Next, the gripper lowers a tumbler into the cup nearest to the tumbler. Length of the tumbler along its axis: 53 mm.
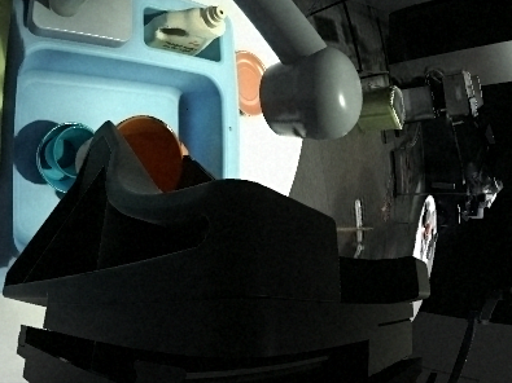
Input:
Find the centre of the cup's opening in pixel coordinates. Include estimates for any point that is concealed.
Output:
x=78, y=151
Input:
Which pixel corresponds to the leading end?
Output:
x=99, y=163
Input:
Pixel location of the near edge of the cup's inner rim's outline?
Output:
x=54, y=153
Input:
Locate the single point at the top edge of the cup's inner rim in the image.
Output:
x=77, y=127
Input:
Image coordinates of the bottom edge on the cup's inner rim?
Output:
x=80, y=176
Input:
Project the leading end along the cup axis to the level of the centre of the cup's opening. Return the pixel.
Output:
x=65, y=163
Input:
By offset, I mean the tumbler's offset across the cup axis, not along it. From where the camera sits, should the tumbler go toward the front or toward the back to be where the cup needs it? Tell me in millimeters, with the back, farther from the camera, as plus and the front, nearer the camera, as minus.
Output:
+11 mm
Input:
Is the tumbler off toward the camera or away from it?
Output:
toward
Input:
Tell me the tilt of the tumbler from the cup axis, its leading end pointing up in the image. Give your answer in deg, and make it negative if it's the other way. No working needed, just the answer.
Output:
-1
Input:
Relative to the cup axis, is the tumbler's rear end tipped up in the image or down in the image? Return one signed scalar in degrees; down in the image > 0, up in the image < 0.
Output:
-1
